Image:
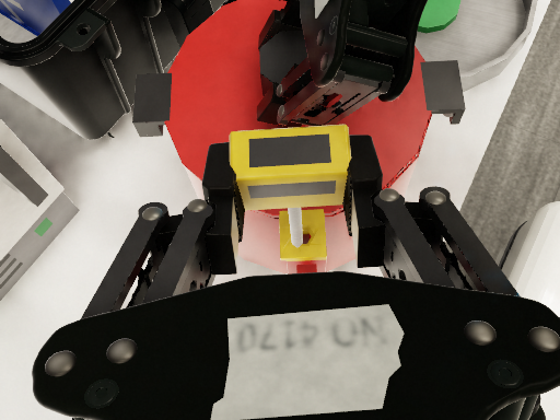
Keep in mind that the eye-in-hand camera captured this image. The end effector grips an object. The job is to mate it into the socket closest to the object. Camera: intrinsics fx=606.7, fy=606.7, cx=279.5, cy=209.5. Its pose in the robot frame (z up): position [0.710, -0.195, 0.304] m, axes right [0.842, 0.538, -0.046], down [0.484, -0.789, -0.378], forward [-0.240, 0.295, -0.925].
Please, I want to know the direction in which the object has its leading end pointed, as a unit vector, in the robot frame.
[0.01, 0.01, -1.00]

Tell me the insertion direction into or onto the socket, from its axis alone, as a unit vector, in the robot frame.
[0.00, 0.00, -1.00]

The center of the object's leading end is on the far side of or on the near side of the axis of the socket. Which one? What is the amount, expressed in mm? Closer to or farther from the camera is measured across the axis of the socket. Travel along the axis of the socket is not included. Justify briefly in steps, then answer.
Leading end at (297, 245), socket at (302, 235)
Gap along the axis ≈ 16.7 mm
Pushed straight in, it lands at (298, 259)
Its miss has a component of 24.1 px to the near side
Scale that way ≈ 2.46 px/mm
Offset = 24.1 / 2.46 = 9.8 mm
=> 9.8 mm to the near side

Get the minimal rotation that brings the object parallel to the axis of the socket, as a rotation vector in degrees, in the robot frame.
[0, 0, 0]
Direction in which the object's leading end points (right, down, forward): [0.05, 0.37, 0.93]
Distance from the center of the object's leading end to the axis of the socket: 10.0 mm
